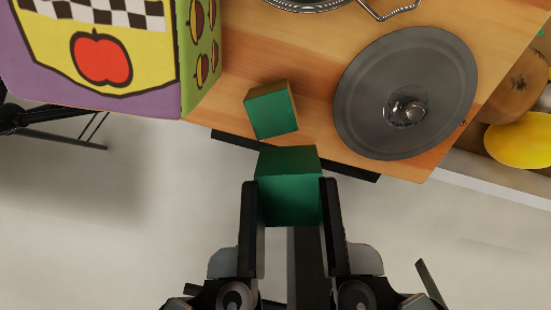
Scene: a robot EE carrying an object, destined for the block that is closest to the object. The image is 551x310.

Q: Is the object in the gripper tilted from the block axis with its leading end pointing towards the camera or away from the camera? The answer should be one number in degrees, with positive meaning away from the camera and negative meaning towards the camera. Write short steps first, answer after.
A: If it were straight, the object would be seen about 34° from end-on
It's seen about 30° from end-on
Its tail end leans 34 - 30 = 4° towards the camera, so its leading end points away from the camera
Answer: +4
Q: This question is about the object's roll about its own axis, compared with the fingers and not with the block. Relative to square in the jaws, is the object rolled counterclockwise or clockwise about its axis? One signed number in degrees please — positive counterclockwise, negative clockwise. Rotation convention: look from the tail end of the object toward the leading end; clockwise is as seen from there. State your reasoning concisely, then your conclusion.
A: Across its leading end, its midline runs from [263, 170] to [316, 168]
Square in the fingers, that would run from [263, 170] to [316, 167]
So it's rolled about 0°
Answer: 0
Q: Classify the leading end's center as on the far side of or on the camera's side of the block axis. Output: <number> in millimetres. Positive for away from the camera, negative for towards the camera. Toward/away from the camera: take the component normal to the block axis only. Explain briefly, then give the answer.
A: Leading end at [289, 169], block at [271, 116]
Gap along the axis ≈ 34.9 mm
Pushed straight on, it lands at [289, 140]
Its miss has a component of 23.3 px away from the camera
Scale that way ≈ 1.38 px/mm
Offset = 23.3 / 1.38 = 16.9 mm
Answer: +16.9
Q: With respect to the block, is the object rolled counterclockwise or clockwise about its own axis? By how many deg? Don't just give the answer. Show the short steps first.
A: Across its leading end, its midline runs from [263, 170] to [316, 168]
Matched to the block, that would run from [264, 175] to [315, 163]
So it's rolled about 12° clockwise
Answer: clockwise, 12 deg
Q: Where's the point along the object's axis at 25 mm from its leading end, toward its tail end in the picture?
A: [289, 196]
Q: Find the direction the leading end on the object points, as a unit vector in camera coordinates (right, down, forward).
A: [0.05, -0.45, 0.89]
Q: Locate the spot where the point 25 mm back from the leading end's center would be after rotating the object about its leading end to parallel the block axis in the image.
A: [290, 199]
